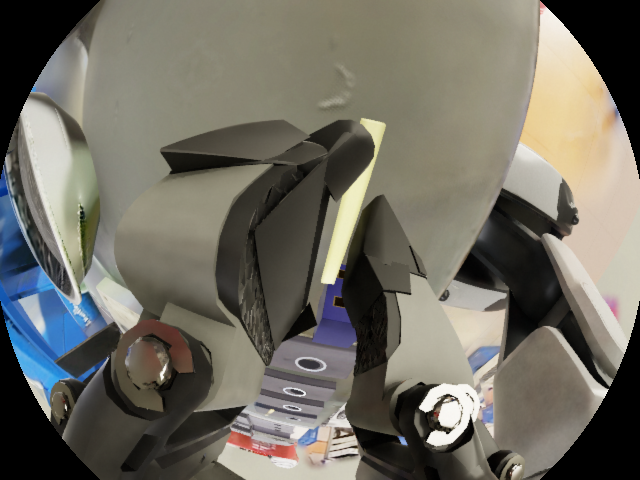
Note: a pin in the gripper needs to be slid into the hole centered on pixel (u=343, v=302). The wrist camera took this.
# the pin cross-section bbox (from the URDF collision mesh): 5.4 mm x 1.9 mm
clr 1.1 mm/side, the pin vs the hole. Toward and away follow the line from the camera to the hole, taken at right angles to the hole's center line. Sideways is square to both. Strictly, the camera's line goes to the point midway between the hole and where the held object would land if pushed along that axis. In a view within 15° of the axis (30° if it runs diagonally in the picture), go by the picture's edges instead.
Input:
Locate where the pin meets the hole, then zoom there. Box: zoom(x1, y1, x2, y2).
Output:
zoom(280, 220, 390, 330)
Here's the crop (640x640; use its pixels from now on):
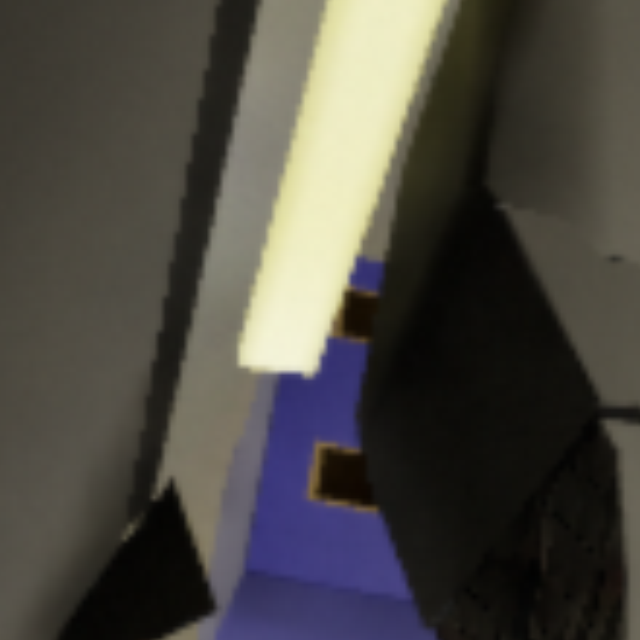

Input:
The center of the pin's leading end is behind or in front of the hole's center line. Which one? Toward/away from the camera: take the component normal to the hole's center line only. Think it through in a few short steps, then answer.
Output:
Leading end at (277, 358), hole at (370, 481)
Gap along the axis ≈ 2.5 mm
Pushed straight in, it lands at (271, 374)
Its miss has a component of 60.7 px away from the viewer
Scale that way ≈ 12.07 px/mm
Offset = 60.7 / 12.07 = 5.0 mm
Answer: Behind

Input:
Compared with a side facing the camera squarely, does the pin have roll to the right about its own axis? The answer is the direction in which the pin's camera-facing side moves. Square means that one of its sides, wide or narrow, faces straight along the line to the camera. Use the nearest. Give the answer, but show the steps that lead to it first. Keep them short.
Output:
Across its leading end, its midline runs from (240, 354) to (313, 363)
Square to the camera, that would run from (241, 347) to (312, 369)
So it's rolled about 12° to the right
Answer: Yes

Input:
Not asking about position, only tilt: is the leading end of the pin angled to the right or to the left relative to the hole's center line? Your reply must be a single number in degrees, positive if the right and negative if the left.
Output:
1

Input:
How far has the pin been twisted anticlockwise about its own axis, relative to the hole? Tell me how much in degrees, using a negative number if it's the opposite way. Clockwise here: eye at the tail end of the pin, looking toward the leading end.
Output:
6

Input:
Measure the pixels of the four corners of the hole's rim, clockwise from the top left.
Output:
(323, 446), (424, 466), (419, 516), (315, 497)

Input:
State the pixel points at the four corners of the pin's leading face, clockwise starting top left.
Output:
(240, 343), (314, 351), (313, 374), (239, 365)

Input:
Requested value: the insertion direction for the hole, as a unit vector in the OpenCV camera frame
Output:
[-0.13, 0.63, 0.76]

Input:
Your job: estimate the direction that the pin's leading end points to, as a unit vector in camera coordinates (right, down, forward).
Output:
[-0.13, 0.65, 0.75]

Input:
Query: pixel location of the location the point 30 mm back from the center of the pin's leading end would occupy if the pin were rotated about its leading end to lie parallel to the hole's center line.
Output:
(363, 88)

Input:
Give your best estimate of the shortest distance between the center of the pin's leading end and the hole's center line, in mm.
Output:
10.9 mm
